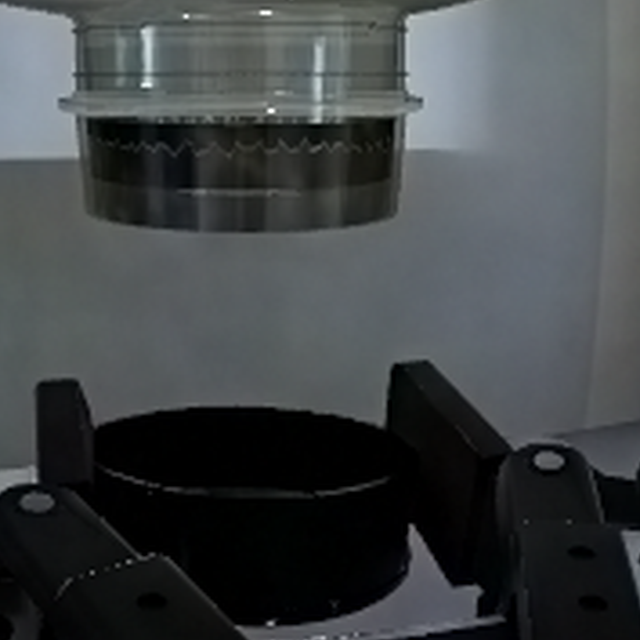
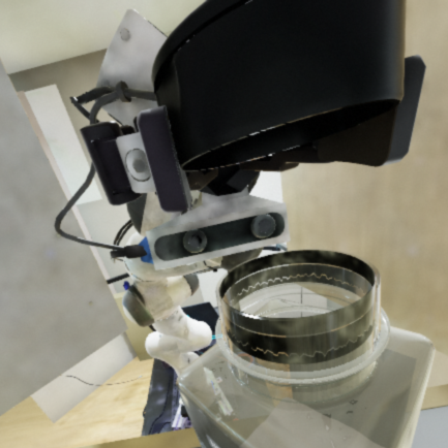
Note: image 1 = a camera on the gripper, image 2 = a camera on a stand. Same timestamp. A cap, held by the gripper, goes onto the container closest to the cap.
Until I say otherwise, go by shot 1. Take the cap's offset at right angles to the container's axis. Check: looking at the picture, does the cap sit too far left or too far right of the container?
Too far right
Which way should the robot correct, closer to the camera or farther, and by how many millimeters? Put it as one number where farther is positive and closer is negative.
+4.6 mm
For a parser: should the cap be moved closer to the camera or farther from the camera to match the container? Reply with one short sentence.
It should be moved farther from the camera.
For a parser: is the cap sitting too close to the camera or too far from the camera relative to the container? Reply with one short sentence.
It is too close to the camera.
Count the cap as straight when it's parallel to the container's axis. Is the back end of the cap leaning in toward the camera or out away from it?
toward
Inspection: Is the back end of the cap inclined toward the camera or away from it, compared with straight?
The back end is inclined 6° toward the camera.
